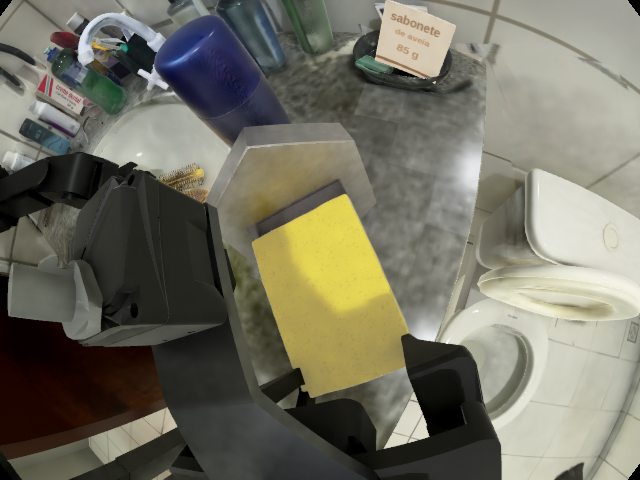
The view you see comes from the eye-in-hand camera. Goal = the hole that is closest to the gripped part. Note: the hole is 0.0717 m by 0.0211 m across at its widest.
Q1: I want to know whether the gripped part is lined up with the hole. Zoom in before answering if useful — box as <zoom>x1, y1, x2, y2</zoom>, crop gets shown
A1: <zoom>130, 110, 430, 410</zoom>
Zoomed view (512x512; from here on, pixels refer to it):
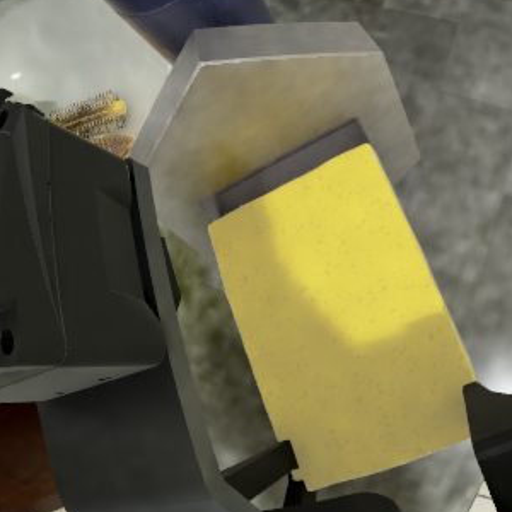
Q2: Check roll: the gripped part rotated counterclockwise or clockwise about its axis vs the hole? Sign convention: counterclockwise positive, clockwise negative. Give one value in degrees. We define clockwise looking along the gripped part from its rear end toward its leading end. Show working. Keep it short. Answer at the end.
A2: Across its leading end, its midline runs from (217,229) to (373,148)
Matched to the hole, that would run from (214,227) to (374,150)
So it's rolled about 4° counterclockwise
Answer: 4
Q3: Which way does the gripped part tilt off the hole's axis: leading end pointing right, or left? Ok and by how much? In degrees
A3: left, 1 degree
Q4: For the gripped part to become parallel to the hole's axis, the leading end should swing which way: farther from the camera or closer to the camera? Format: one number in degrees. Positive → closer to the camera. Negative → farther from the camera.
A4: -17
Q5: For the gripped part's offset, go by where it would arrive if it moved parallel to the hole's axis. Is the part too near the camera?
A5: No
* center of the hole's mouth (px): (285,174)
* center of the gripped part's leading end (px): (291,190)
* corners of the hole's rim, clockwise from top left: (194,203), (357,113), (374,148), (223,229)
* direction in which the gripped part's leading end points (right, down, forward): [-0.35, -0.88, 0.33]
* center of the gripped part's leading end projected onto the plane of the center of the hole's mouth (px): (287,177)
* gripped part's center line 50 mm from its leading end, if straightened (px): (331,299)
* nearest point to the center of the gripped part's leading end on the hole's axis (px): (289,187)
